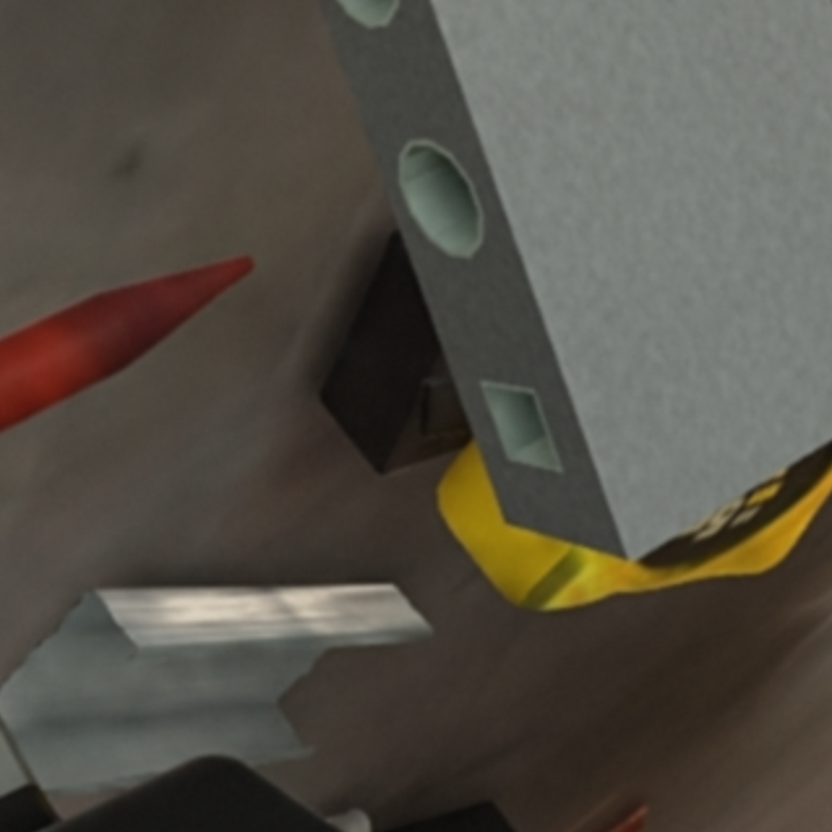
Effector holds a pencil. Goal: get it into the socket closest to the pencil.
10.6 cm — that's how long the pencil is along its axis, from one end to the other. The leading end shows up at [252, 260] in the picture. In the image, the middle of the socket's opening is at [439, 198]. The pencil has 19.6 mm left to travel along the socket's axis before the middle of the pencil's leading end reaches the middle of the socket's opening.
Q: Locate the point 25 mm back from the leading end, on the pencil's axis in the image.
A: [41, 364]
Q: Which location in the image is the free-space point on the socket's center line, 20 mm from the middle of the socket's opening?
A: [269, 280]
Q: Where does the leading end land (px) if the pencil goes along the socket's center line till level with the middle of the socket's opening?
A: [417, 182]
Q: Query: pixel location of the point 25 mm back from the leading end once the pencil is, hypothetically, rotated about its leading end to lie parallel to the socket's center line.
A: [19, 371]
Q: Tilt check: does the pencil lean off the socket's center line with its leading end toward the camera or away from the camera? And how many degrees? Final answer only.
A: Away, 12°
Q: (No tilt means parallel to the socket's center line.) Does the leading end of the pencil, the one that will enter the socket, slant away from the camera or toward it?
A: away
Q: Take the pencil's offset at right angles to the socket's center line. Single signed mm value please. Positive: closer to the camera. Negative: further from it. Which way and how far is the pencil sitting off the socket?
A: -2.4
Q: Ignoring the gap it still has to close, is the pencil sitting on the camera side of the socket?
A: No
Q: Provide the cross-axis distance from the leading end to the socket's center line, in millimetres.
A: 3.3 mm
